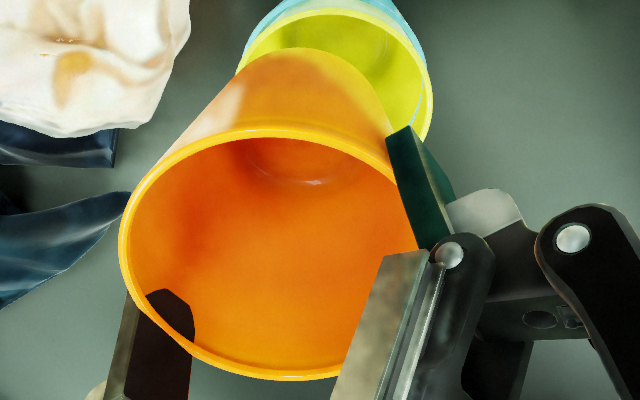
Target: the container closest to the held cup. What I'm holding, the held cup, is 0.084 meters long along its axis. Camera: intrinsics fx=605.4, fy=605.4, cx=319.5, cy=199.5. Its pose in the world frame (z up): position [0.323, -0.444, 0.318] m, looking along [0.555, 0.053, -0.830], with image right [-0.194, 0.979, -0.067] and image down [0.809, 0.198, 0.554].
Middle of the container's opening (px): (331, 109)
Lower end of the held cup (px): (302, 120)
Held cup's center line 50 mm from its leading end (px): (290, 197)
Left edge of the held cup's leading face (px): (229, 109)
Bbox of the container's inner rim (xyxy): [237, 15, 426, 189]
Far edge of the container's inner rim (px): (317, 188)
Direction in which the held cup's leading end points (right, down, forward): [0.04, -0.55, 0.84]
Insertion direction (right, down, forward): [0.07, -0.55, 0.83]
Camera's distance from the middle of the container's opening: 23.6 cm
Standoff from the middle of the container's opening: 19.5 mm
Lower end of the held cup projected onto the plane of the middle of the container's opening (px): (306, 98)
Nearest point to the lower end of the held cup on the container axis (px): (328, 133)
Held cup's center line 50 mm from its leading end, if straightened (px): (286, 198)
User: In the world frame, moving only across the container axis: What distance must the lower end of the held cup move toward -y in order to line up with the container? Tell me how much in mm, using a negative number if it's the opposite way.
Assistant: -10.1
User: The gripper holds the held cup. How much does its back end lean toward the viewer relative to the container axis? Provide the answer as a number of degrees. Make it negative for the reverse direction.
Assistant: 1
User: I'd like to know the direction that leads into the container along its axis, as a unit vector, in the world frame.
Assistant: [0.00, 0.00, -1.00]
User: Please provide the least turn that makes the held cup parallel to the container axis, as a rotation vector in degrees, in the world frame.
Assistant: [1, 1, 0]
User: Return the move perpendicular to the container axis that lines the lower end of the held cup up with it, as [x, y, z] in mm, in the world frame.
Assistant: [2.7, 10.1, 0.0]
